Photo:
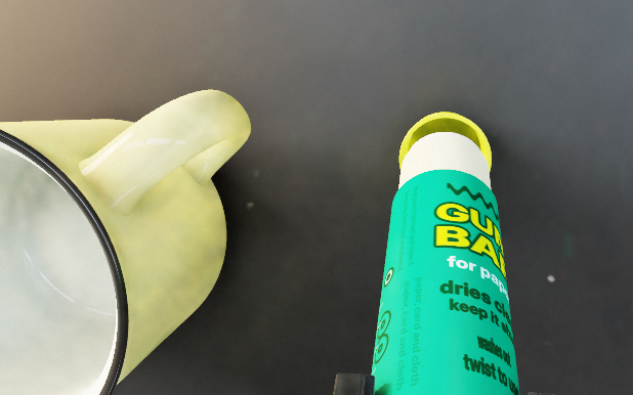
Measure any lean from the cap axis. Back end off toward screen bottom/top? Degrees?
Toward screen bottom, 28.0°

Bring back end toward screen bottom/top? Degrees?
Toward screen top, 28.0°
